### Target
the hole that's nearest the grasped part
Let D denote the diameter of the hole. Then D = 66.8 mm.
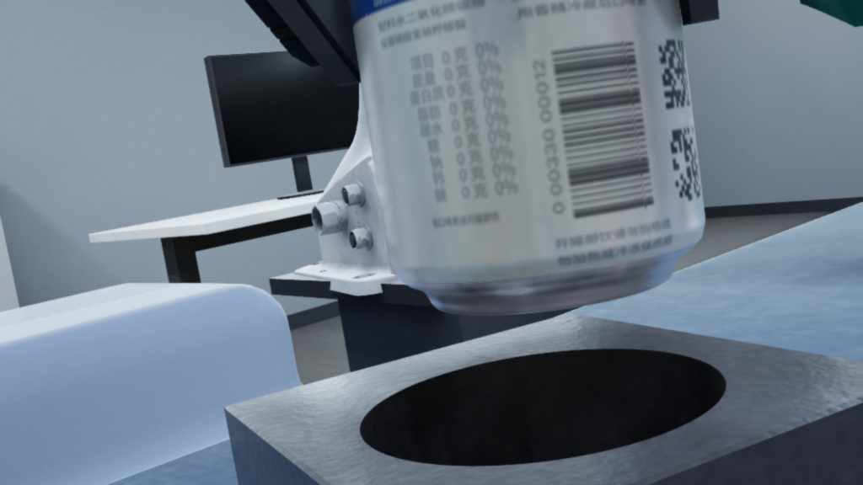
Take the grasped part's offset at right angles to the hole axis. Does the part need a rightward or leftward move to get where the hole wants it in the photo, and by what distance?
Leftward, 5.5 mm
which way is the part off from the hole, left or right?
right
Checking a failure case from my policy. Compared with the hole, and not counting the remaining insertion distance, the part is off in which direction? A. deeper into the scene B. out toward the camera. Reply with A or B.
A
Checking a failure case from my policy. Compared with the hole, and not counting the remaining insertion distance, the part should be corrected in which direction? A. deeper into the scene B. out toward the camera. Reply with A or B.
B
